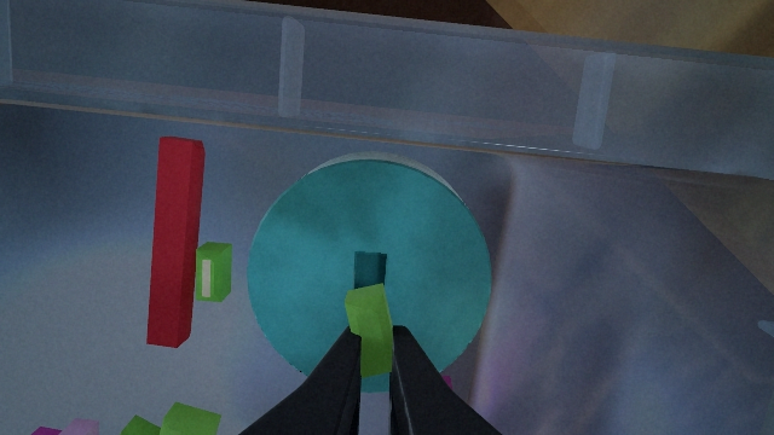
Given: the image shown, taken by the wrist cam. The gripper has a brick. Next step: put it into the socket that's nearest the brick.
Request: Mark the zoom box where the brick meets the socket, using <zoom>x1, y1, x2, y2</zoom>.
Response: <zoom>270, 200, 450, 380</zoom>
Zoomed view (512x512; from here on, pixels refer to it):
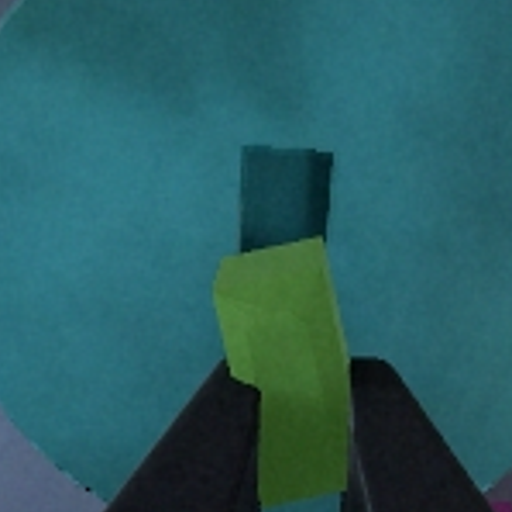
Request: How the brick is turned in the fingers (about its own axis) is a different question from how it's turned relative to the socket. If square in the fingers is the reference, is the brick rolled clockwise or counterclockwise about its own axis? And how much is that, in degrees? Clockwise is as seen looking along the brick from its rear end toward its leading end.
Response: 15° counterclockwise
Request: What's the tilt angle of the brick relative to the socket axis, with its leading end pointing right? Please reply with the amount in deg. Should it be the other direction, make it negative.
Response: -1
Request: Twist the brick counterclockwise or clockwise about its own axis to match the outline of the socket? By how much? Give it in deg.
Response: 17° clockwise
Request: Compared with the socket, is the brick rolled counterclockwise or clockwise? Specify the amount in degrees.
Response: 17° counterclockwise
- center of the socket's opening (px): [281, 233]
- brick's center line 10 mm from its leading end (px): [291, 390]
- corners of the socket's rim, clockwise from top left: [242, 144], [333, 151], [320, 320], [231, 314]
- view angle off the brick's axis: 17°
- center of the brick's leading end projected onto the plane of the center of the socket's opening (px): [305, 233]
